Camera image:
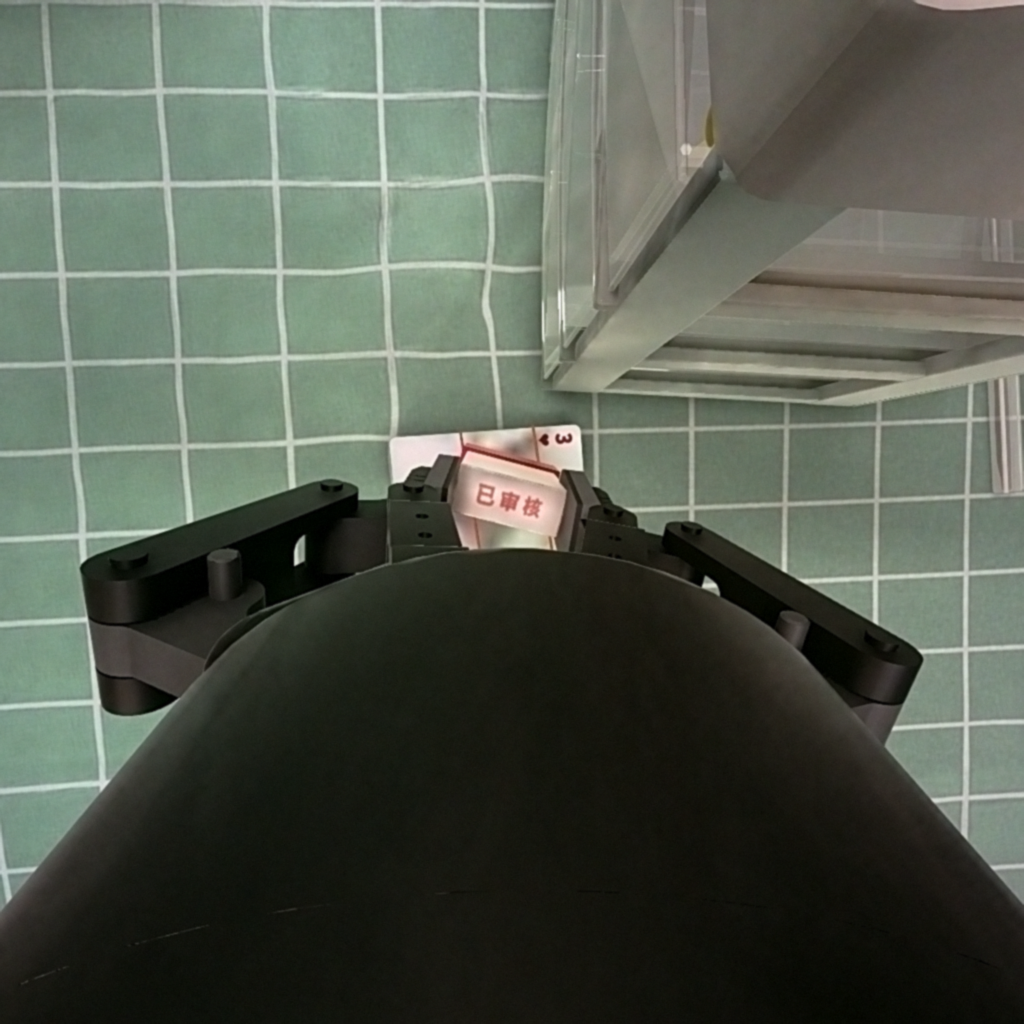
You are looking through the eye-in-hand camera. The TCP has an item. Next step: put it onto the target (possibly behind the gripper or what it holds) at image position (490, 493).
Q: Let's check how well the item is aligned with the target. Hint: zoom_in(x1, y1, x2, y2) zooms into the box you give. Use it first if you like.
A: zoom_in(350, 240, 780, 670)
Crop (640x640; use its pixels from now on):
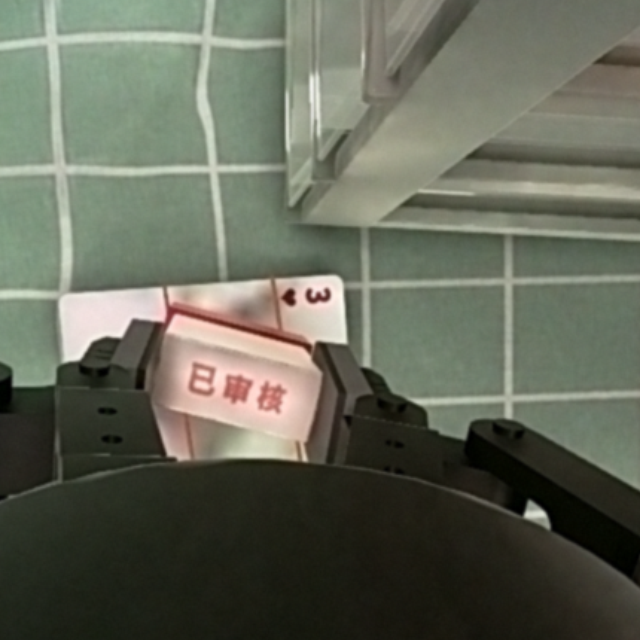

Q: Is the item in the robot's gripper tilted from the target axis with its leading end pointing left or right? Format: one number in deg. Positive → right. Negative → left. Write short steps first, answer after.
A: Leading end at (231, 349)
50 mm back along its center line: (235, 377)
If it were straight, that would be at (240, 348)
The difference has a component of 4.9 px left
At about 4.64 px/mm, that's 4.9 / 4.64 = 1.1 mm
Its tail end leans asin(1.1 / 50) = 1° that way, so its leading end points right
So: 1

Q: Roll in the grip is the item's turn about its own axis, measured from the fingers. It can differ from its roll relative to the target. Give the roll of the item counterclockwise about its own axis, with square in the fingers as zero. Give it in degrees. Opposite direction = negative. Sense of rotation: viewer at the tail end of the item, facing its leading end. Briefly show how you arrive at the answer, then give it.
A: Across its leading end, its midline runs from (165, 332) to (296, 366)
Square in the fingers, that would run from (163, 341) to (298, 357)
So it's rolled about 8° clockwise
So: -8

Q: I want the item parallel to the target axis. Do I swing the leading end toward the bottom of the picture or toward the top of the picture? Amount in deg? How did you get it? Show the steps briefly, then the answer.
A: Leading end at (231, 349)
50 mm back along its center line: (235, 377)
If it were straight, that would be at (240, 348)
The difference has a component of 29.5 px toward the bottom of the picture
At about 4.65 px/mm, that's 29.5 / 4.65 = 6.3 mm
Its tail end leans asin(6.3 / 50) = 7° that way, so its leading end points toward the top of the picture
So: 7° down

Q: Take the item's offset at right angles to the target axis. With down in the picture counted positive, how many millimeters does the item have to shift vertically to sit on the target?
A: 8.3 mm

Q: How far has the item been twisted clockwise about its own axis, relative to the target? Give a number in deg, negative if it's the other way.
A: 19

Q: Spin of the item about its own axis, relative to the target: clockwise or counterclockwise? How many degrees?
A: 19° clockwise
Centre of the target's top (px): (209, 377)
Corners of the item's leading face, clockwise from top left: (172, 301), (304, 336), (287, 396), (157, 362)
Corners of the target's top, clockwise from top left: (56, 291), (342, 269), (356, 461), (75, 486)

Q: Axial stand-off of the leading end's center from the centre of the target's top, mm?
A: Can't tell exactly from nearly end-on: about 3 to 28 mm. A look from the side would help.
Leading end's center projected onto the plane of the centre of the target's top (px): (228, 349)
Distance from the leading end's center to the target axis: 10.1 mm
